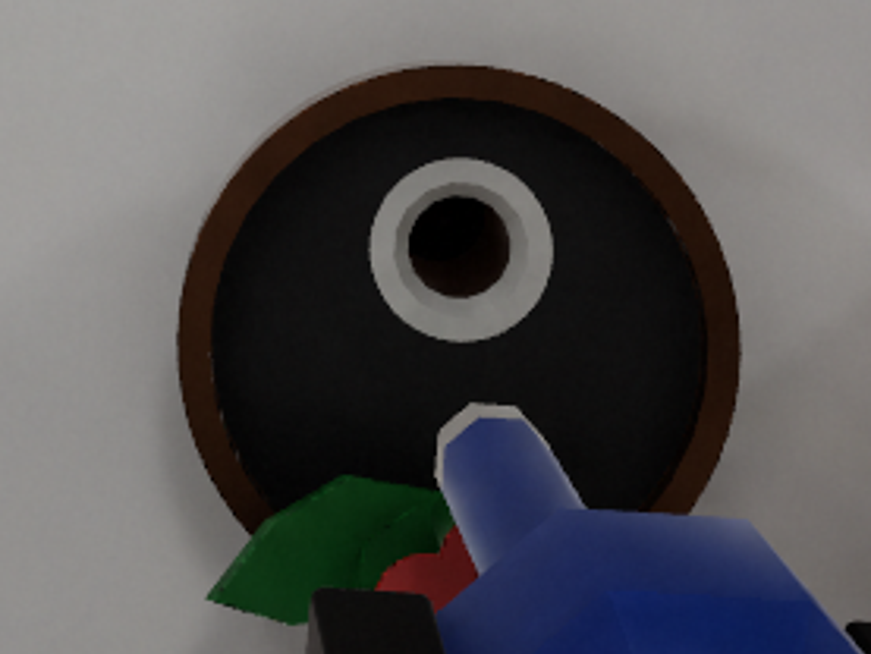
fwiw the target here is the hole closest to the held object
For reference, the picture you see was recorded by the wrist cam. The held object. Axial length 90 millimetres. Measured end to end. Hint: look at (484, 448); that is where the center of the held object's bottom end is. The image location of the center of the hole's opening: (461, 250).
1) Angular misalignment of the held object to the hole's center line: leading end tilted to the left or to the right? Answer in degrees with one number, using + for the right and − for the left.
-4
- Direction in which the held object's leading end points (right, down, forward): [-0.03, -0.06, 1.00]
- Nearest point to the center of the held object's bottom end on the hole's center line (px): (525, 348)
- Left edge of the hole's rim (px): (397, 249)
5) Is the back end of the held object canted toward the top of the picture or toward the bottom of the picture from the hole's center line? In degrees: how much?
6° down
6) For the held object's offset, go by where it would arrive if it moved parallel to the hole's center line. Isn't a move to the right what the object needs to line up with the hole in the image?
Yes
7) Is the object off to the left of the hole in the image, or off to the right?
It's off to the left.
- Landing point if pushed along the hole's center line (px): (429, 327)
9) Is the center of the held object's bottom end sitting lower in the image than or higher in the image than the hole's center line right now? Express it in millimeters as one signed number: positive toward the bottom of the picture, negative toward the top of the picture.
9.4
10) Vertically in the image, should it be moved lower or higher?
Higher
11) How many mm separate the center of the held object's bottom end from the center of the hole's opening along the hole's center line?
Unclear when looking along the axis: probably 59 to 93 mm. A side view would help.
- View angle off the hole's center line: 9°
